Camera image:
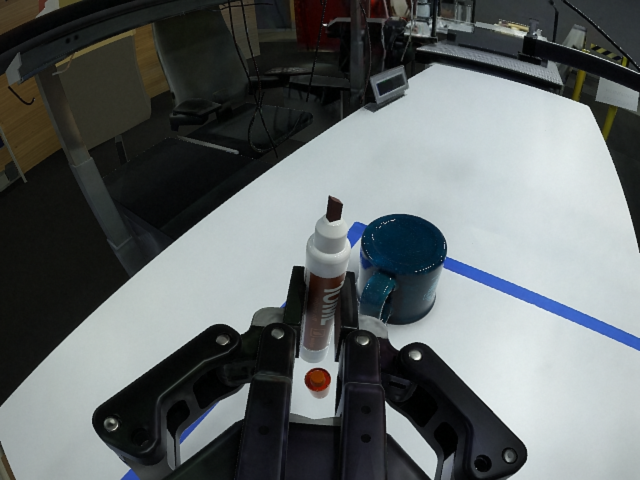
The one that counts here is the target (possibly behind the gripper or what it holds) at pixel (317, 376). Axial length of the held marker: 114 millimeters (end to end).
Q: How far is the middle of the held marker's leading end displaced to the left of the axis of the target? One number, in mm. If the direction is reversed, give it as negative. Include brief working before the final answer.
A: Leading end at x=312, y=350, target at x=317, y=376
Gap along the axis ≈ 36.1 mm
Pushed straight on, it lands at x=317, y=373
Its miss has a component of 0.7 px to the right
Scale that way ≈ 1.44 px/mm
Offset = 0.7 / 1.44 = 0.5 mm
Final answer: -0.5
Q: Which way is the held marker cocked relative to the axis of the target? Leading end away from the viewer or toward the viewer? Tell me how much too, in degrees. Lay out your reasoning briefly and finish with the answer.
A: If it were straight, the held marker would be seen about 28° from end-on
It's seen about 26° from end-on
Its top leans 28 - 26 = 2° toward the viewer, so its leading end points away from the viewer
Final answer: 2° away
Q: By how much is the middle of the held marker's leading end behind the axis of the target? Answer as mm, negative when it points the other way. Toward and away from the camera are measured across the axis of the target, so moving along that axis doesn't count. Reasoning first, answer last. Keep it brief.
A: Leading end at x=312, y=350, target at x=317, y=376
Gap along the axis ≈ 36.1 mm
Pushed straight on, it lands at x=317, y=373
Its miss has a component of 2.7 px away from the viewer
Scale that way ≈ 1.29 px/mm
Offset = 2.7 / 1.29 = 2.1 mm
Final answer: 2.1
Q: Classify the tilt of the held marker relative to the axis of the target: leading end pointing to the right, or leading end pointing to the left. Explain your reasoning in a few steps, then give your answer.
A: Leading end at x=312, y=350
50 mm back along its center line: x=320, y=304
If it were straight, that would be at x=304, y=302
The difference has a component of 15.3 px to the right
At about 2.09 px/mm, that's 15.3 / 2.09 = 7.3 mm
Its top leans asin(7.3 / 50) = 8° that way, so its leading end points to the left
Final answer: left
